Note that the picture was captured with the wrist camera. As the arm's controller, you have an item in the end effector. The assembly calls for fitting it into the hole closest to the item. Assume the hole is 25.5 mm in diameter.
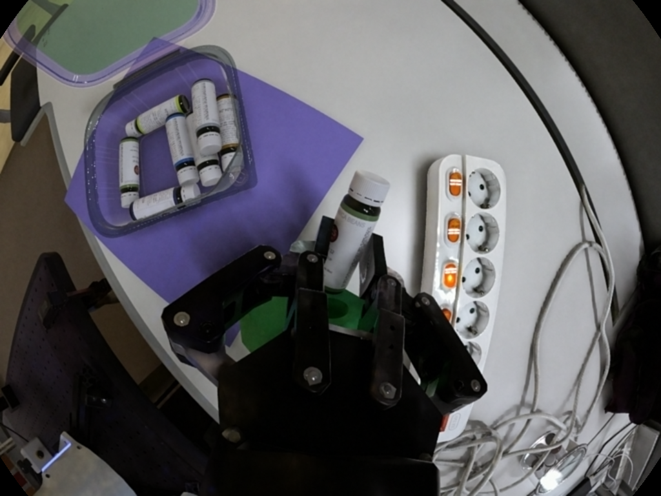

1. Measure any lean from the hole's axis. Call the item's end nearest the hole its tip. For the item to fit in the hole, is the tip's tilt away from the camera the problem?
Yes
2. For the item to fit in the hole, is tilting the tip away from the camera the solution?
No
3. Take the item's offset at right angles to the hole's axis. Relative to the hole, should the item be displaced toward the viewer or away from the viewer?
Toward the viewer
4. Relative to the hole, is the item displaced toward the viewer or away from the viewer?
Away from the viewer
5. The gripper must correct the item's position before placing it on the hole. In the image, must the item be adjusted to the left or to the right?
To the right
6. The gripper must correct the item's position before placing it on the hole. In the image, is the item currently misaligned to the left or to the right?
To the left
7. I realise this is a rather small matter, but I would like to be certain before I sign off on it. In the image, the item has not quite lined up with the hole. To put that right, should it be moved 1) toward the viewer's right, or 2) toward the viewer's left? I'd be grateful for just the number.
1
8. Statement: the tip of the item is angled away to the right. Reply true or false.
false
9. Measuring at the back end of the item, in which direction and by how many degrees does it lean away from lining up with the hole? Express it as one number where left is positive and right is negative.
-15.0°
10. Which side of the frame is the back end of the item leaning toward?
Right
